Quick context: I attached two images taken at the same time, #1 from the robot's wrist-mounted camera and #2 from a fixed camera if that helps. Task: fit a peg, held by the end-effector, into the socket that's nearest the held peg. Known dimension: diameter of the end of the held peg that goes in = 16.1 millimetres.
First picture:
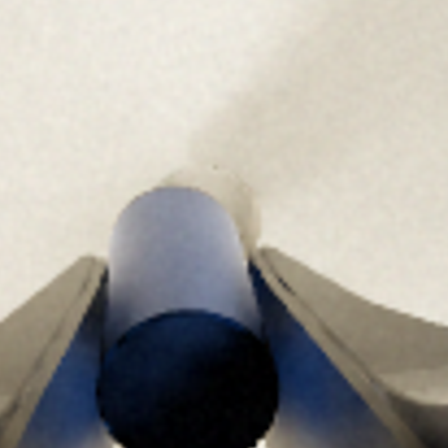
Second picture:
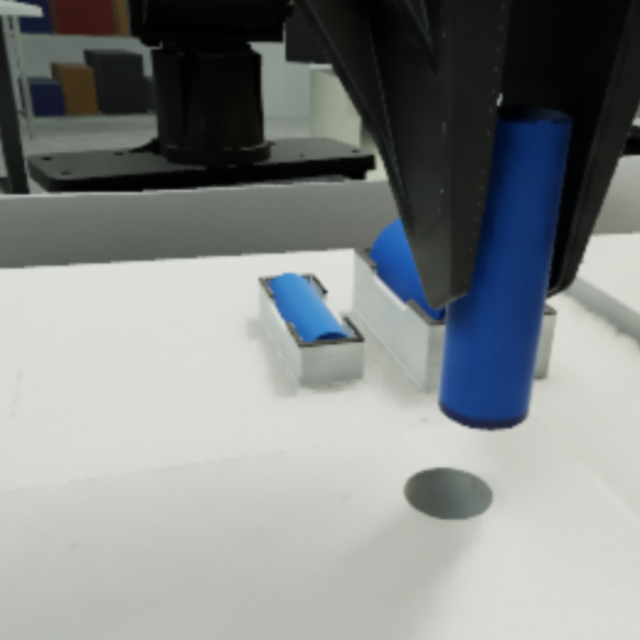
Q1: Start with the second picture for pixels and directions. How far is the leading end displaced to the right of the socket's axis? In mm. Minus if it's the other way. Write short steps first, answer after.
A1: Leading end at [483, 408], socket at [448, 492]
Gap along the axis ≈ 18.7 mm
Pushed straight in, it lands at [472, 496]
Its miss has a component of 24.7 px to the right
Scale that way ≈ 5.33 px/mm
Offset = 24.7 / 5.33 = 4.6 mm
So: 4.6
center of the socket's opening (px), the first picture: [201, 224]
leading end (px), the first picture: [174, 245]
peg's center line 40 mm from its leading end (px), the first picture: [182, 356]
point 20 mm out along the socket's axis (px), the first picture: [207, 264]
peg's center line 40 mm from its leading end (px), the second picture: [510, 180]
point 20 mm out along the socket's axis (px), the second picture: [457, 398]
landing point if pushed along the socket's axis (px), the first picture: [171, 210]

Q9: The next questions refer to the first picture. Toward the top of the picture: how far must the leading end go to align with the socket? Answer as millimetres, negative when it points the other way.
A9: -2.1

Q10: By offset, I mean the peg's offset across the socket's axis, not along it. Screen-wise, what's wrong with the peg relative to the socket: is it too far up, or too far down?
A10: It's too far up on the screen.
